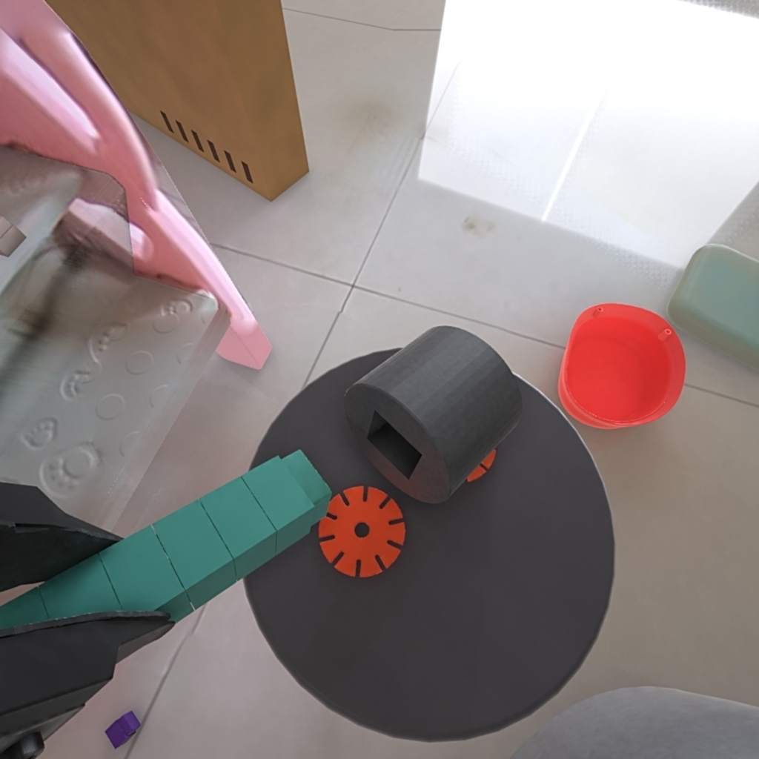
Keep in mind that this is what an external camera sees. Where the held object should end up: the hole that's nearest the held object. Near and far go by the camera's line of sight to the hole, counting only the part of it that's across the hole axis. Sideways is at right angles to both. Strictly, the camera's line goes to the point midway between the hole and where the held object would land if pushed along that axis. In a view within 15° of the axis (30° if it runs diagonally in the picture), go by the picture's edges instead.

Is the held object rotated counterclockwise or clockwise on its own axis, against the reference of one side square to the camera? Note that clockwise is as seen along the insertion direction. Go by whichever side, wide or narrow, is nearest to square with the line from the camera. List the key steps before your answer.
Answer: Across its leading end, its midline runs from (298, 462) to (329, 504)
Square to the camera, that would run from (299, 458) to (327, 507)
So it's rolled about 21° counterclockwise
So: counterclockwise
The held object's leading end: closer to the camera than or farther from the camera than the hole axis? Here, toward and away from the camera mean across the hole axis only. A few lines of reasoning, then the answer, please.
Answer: Leading end at (313, 483), hole at (392, 446)
Gap along the axis ≈ 26.0 mm
Pushed straight in, it lands at (368, 437)
Its miss has a component of 12.1 px farther from the camera
Scale that way ≈ 1.16 px/mm
Offset = 12.1 / 1.16 = 10.4 mm
So: farther
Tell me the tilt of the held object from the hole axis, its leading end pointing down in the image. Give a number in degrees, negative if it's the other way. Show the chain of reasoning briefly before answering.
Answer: Leading end at (313, 483)
50 mm back along its center line: (160, 576)
If it were straight, that would be at (174, 598)
The difference has a component of 25.4 px up in the image
At about 3.64 px/mm, that's 25.4 / 3.64 = 7.0 mm
Its tail end leans asin(7.0 / 50) = 8° that way, so its leading end points down in the image
So: +8
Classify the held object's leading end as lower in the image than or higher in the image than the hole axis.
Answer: higher
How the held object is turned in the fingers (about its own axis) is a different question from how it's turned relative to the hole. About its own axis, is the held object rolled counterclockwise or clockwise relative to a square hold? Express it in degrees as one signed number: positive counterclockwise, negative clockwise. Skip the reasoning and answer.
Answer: +1
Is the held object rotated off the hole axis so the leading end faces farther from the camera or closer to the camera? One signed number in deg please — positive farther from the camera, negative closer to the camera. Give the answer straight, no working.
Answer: +5
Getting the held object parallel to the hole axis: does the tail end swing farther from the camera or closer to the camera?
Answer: farther
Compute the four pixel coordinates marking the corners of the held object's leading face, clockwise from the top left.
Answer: (299, 448), (333, 491), (326, 516), (296, 475)
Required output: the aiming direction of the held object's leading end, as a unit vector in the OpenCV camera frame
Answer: [0.75, -0.38, 0.53]
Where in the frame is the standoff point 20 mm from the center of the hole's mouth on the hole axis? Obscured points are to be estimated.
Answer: (349, 483)
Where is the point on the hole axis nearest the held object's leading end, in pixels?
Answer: (335, 496)
